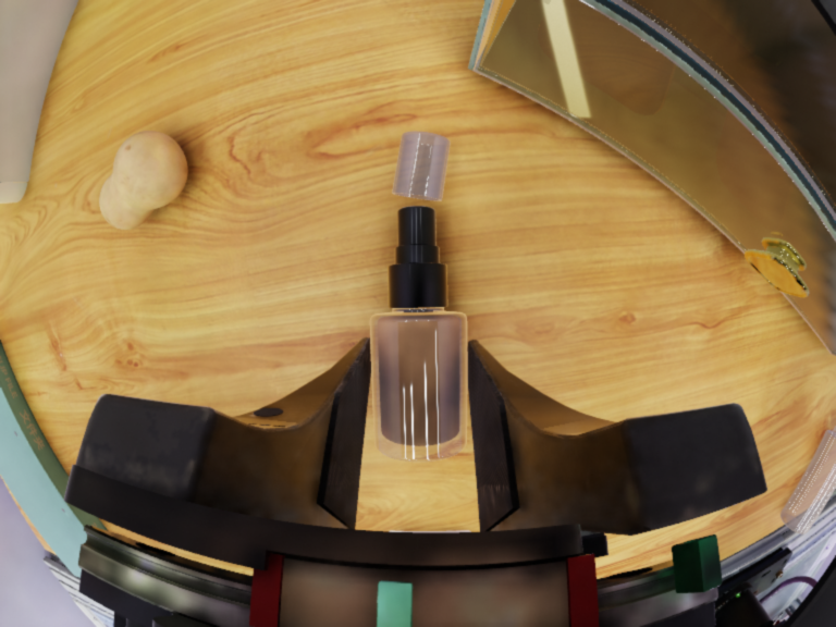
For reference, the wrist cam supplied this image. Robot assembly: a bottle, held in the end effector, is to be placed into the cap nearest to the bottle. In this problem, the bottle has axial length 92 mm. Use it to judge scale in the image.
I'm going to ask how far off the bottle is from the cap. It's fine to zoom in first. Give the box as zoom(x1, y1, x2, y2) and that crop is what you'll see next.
zoom(310, 170, 520, 380)
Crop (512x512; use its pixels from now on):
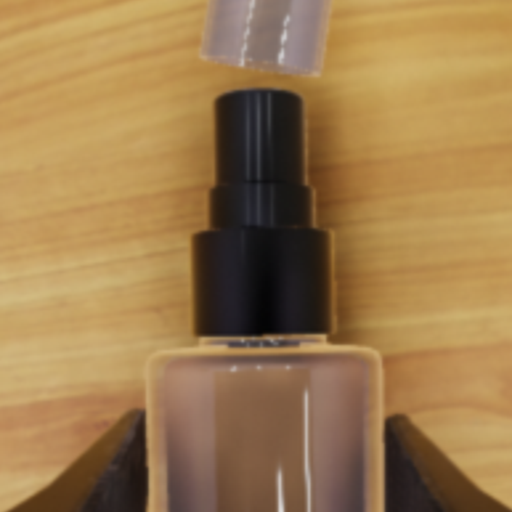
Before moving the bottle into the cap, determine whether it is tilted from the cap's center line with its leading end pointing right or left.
Left
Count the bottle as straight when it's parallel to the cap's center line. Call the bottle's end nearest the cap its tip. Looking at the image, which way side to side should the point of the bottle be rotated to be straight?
Right
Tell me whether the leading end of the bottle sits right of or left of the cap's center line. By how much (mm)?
1 mm right
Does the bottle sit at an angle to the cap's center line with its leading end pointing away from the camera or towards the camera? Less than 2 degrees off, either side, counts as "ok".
Away
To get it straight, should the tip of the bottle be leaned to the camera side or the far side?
Lean it 12° to the camera side.
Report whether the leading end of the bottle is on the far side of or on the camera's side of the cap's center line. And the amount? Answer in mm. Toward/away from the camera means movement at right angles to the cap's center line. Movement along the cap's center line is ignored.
Hard to tell from this view: somewhere between 3 mm to the camera's side and 21 mm to the far side. I'd look again from closer, or from another side.
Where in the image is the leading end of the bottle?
(258, 98)
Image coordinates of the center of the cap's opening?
(259, 66)
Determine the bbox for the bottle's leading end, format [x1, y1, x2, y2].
[212, 86, 305, 108]
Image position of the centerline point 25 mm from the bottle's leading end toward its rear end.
(261, 254)
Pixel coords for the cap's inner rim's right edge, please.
(315, 74)
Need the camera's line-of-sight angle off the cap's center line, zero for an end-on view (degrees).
86
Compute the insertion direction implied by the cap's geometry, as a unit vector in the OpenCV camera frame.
[0.15, -0.96, -0.23]
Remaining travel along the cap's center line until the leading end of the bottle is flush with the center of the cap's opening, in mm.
5 mm
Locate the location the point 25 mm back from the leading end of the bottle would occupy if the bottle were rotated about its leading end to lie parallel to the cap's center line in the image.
(235, 252)
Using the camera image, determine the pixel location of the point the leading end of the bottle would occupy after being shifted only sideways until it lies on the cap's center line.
(254, 97)
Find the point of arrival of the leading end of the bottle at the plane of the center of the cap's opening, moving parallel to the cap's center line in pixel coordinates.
(263, 66)
